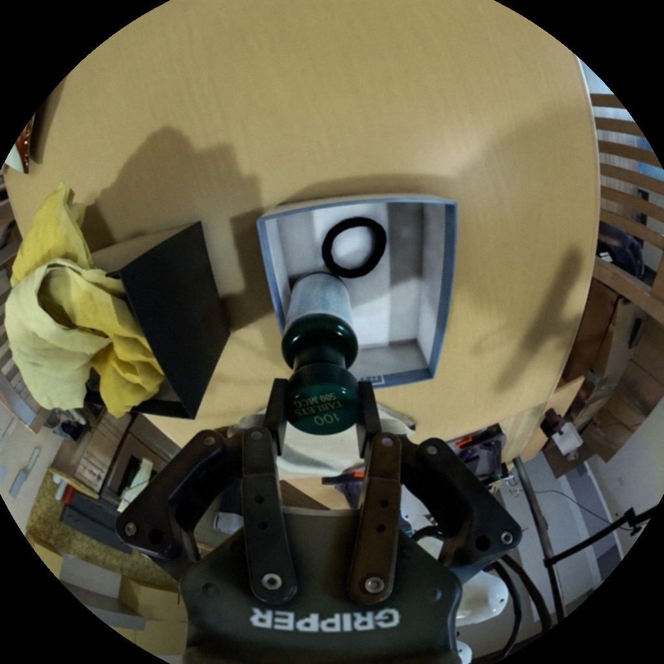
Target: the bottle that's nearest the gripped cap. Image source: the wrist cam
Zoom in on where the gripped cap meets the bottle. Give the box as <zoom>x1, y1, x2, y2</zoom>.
<zoom>280, 330, 400, 450</zoom>
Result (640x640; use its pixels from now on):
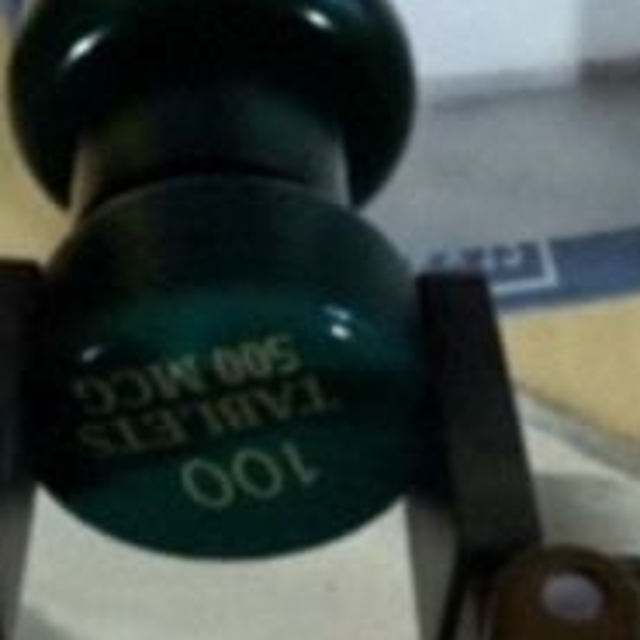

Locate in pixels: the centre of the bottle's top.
(210, 265)

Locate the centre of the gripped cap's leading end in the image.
(226, 319)

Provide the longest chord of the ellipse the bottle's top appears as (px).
288

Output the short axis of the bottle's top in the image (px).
199

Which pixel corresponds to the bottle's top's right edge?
(355, 264)

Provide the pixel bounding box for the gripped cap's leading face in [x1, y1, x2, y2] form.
[35, 171, 418, 441]

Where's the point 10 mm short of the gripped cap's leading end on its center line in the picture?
(226, 391)

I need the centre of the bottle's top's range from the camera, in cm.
14.7 cm

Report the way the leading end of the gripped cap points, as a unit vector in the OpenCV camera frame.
[-0.03, -0.53, 0.85]

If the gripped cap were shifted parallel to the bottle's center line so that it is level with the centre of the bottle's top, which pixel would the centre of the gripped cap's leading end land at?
(226, 263)

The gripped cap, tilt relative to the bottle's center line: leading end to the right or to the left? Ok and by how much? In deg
0°

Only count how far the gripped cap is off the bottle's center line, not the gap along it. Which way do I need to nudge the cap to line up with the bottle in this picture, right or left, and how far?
Left, 1.7 mm

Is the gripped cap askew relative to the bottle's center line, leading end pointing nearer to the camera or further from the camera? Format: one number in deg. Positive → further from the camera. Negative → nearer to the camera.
4

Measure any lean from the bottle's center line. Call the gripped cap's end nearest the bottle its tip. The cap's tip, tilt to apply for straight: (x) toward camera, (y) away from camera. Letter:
x

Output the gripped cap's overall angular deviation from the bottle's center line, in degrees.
4
